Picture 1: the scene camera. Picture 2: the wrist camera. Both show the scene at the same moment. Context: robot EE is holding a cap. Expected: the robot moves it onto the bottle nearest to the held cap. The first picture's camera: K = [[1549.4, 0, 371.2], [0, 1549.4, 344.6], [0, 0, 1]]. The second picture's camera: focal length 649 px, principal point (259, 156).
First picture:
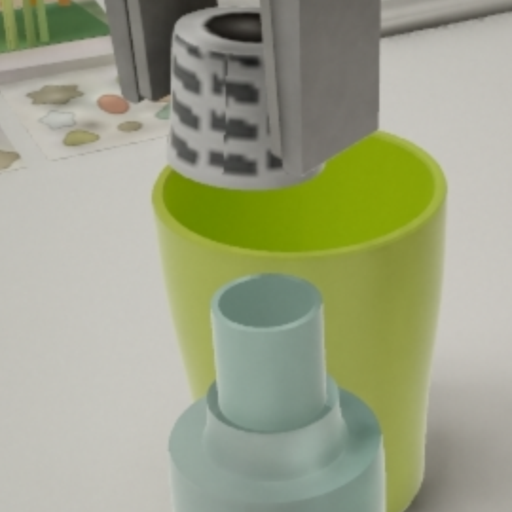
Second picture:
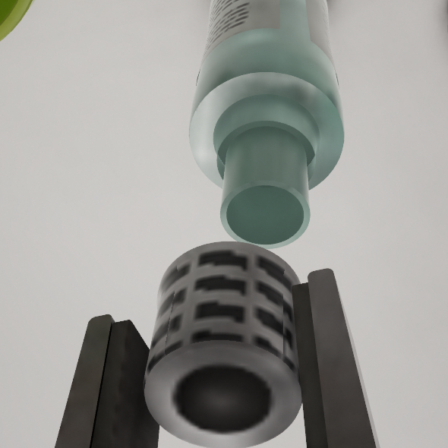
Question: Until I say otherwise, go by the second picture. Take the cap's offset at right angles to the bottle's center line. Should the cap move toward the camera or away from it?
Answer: away

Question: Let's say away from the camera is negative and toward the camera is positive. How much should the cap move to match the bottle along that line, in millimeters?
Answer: -0.9 mm

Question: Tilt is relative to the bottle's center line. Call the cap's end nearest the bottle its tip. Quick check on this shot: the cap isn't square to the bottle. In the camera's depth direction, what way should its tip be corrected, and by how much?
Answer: Toward the camera, 6.2°

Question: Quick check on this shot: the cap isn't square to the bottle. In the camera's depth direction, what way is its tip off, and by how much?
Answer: Away from the camera, 6.2°

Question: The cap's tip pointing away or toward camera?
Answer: away

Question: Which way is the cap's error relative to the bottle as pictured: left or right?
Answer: Left

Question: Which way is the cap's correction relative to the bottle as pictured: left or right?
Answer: Right

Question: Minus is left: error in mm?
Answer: -6.2 mm
